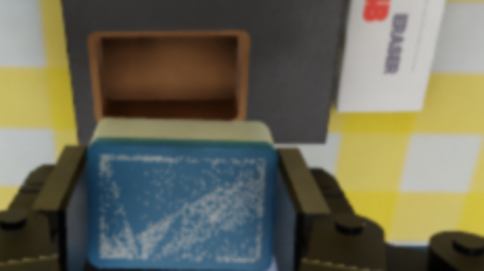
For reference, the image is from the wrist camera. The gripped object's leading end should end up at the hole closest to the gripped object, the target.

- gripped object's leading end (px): (181, 174)
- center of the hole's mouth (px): (169, 80)
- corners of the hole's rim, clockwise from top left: (95, 36), (242, 35), (238, 120), (102, 121)
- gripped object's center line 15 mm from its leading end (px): (181, 201)
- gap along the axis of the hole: 39 mm
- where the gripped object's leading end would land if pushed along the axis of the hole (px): (181, 85)
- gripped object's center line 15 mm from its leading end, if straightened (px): (181, 218)
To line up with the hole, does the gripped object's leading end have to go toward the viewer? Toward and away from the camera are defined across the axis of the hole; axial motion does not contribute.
yes
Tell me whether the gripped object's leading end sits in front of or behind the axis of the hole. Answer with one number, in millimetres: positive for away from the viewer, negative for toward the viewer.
2
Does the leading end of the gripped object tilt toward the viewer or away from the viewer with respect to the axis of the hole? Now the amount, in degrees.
away, 19°
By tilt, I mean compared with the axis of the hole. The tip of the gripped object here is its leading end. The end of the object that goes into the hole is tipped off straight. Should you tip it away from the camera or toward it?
toward
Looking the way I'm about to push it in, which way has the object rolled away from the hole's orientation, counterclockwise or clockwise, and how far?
Clockwise, 2°.
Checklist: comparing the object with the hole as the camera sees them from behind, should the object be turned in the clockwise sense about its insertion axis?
No
